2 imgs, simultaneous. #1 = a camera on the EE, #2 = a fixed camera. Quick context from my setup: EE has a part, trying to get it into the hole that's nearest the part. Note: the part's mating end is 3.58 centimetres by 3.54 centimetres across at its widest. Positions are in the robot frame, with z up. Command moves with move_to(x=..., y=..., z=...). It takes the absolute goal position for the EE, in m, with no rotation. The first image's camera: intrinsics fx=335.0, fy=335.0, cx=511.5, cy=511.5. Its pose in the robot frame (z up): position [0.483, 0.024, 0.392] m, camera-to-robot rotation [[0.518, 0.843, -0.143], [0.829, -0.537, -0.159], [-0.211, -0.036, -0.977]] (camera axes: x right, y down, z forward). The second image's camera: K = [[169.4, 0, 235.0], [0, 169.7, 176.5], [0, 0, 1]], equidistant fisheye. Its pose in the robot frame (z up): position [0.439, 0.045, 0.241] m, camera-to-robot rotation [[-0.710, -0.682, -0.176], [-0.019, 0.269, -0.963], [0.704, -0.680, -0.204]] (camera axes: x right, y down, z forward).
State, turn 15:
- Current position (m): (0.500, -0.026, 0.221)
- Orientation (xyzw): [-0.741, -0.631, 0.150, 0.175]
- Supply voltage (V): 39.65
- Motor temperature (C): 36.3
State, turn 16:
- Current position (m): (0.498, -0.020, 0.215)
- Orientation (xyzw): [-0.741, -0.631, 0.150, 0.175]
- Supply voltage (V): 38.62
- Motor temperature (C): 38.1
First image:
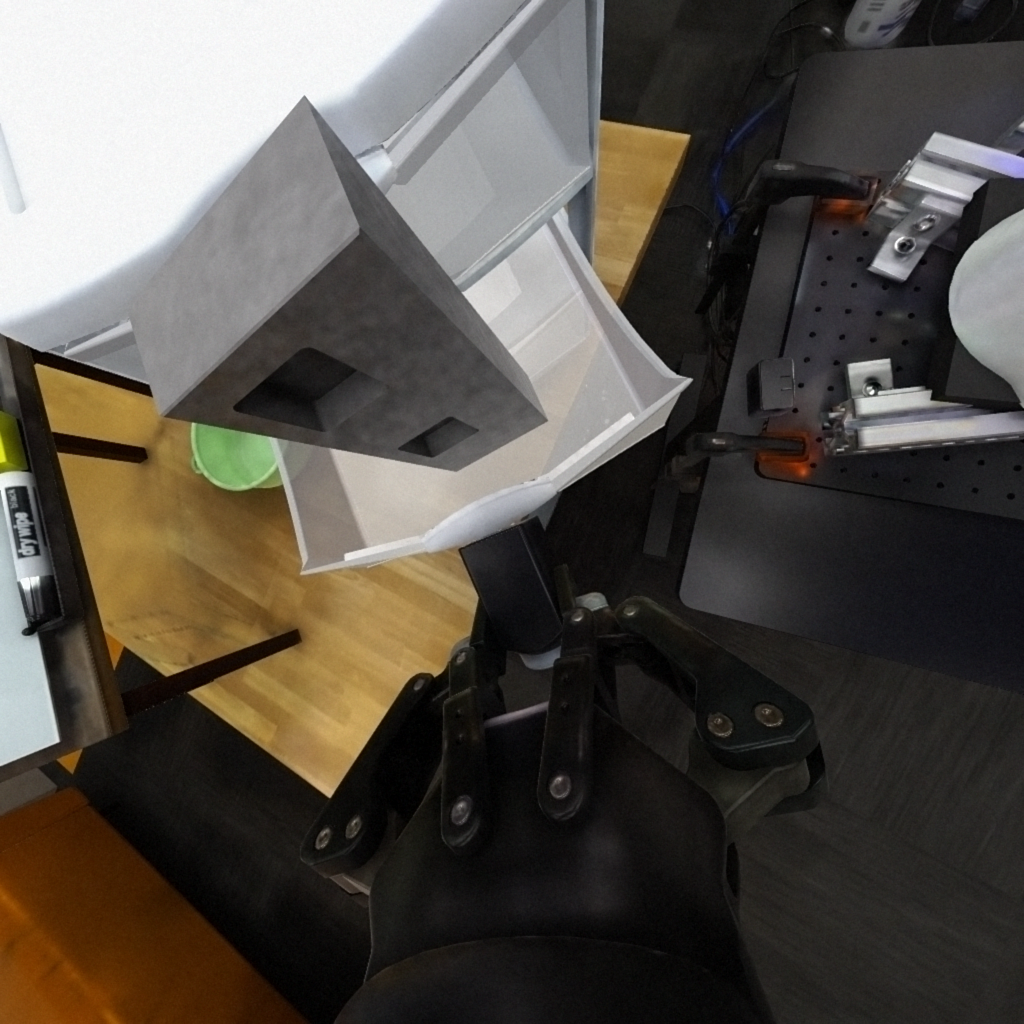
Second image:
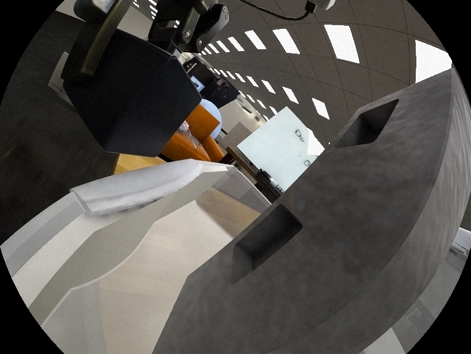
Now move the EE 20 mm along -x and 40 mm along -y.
move_to(x=0.478, y=-0.060, z=0.215)
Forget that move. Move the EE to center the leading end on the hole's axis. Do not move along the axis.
move_to(x=0.496, y=-0.033, z=0.205)
